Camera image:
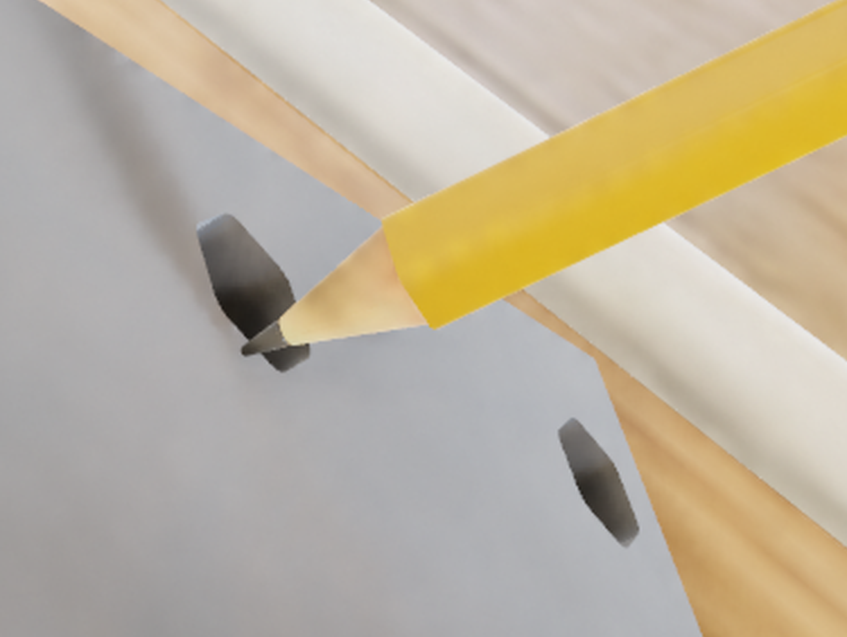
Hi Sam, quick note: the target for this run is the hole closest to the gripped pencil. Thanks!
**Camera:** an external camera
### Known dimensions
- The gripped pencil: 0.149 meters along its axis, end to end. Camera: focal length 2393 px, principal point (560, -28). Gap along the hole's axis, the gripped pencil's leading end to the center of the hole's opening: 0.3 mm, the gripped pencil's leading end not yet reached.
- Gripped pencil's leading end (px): (241, 352)
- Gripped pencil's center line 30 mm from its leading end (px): (686, 141)
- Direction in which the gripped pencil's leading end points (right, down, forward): [-0.89, 0.44, 0.14]
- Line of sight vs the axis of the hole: 68.1 degrees
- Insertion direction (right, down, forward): [-0.84, 0.51, 0.21]
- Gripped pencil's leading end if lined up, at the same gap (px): (258, 288)
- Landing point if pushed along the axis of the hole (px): (237, 355)
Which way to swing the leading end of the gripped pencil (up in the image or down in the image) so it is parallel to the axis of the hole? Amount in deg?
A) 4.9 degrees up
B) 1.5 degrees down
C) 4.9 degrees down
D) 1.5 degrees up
C
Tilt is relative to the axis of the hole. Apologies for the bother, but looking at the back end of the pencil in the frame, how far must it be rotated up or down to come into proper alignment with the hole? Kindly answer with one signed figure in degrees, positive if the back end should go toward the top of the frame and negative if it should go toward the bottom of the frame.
+4.9°
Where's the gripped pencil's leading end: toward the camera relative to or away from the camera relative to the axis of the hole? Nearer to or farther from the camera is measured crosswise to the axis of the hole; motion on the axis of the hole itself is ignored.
Toward
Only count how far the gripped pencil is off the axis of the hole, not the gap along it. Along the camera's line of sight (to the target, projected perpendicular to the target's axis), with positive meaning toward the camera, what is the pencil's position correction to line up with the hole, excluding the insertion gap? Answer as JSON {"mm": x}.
{"mm": -7.4}
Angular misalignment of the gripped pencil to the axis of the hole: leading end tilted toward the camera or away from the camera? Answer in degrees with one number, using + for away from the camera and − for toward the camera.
-4.1
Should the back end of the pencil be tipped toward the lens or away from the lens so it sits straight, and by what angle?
Toward the lens, 4.1°
